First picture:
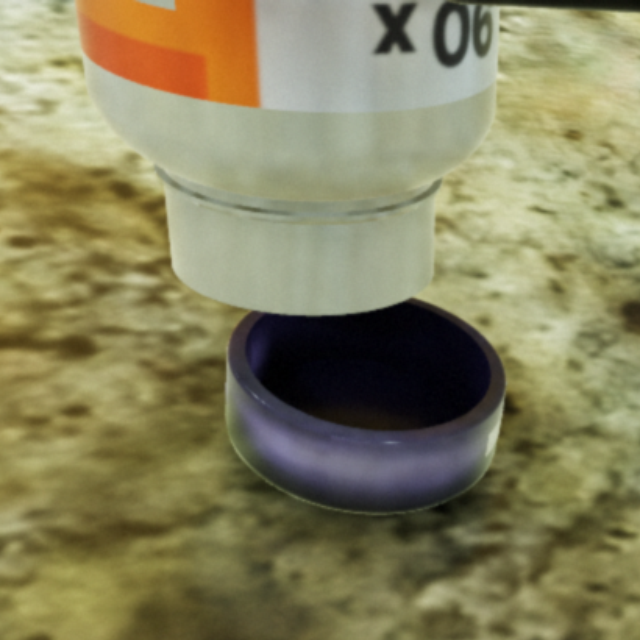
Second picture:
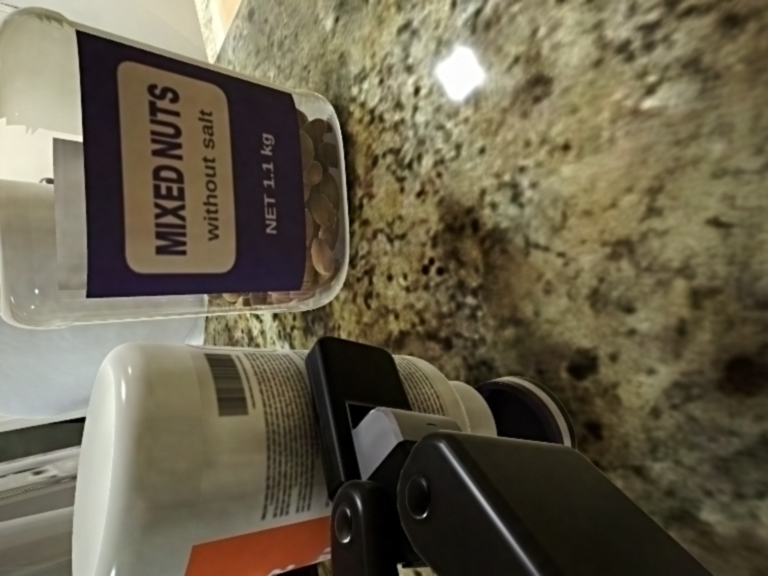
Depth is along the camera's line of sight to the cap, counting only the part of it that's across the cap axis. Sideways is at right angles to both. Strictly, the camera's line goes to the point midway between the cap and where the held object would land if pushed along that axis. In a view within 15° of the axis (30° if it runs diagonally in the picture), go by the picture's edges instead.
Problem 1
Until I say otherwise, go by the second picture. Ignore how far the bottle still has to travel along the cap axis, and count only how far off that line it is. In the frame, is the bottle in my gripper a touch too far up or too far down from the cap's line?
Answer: up

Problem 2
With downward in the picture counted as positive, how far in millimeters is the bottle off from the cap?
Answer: -7.8 mm

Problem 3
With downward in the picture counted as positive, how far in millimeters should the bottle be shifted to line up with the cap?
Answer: +7.8 mm

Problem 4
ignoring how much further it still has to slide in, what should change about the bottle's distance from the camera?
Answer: make it closer

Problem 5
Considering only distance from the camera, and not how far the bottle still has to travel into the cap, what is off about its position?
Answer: It is too far from the camera

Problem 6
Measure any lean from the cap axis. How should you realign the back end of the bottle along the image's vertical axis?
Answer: Tilt it down
